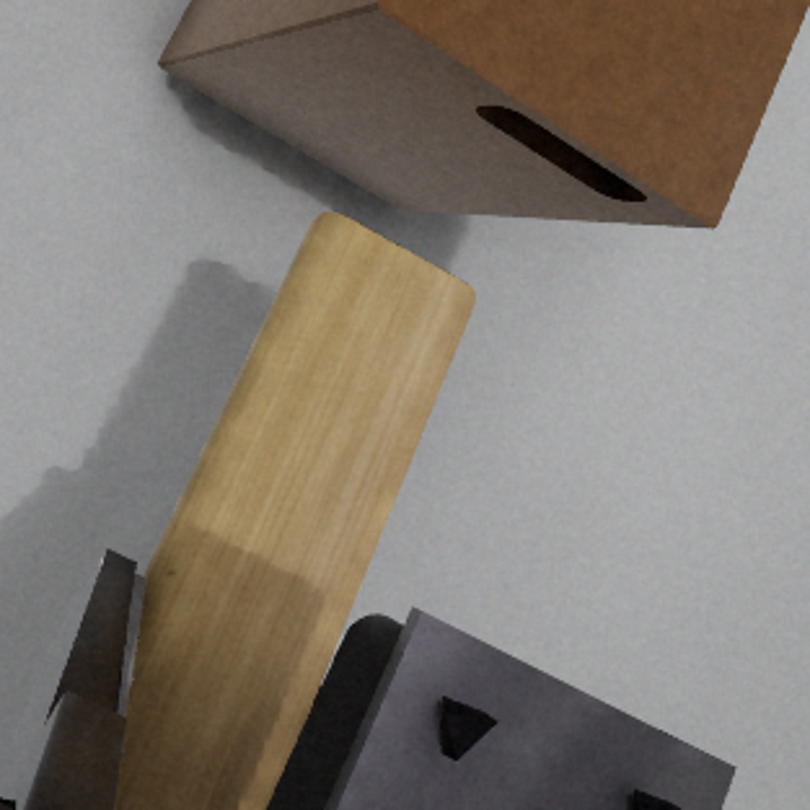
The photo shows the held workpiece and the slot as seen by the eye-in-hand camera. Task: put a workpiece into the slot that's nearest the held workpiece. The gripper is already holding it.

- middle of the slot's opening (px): (561, 155)
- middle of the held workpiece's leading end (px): (397, 253)
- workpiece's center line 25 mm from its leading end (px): (333, 399)
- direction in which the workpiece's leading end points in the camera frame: [0.39, -0.84, 0.39]
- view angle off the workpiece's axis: 71°
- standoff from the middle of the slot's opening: 23.4 mm
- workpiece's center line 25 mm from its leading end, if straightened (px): (327, 400)
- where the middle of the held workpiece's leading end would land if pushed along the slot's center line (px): (459, 122)
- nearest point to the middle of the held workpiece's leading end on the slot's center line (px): (499, 292)

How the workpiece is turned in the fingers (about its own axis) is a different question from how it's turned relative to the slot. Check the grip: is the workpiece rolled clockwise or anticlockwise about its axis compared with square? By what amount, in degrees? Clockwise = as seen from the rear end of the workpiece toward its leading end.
0°

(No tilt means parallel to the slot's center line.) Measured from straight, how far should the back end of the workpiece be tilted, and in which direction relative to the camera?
10°, away from the camera

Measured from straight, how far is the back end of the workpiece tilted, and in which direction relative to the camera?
10°, toward the camera

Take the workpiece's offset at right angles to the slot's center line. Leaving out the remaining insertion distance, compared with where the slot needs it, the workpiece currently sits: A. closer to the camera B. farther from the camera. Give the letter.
B

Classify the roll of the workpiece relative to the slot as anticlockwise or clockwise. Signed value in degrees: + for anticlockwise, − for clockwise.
11

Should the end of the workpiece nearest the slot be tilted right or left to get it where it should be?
right
